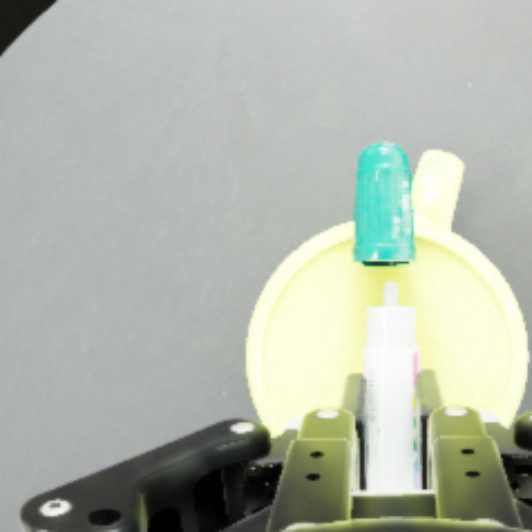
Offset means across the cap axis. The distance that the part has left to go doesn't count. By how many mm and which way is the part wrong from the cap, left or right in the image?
1.6 mm right
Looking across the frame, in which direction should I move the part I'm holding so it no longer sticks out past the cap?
To the left.
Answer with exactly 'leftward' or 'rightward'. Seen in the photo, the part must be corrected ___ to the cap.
leftward
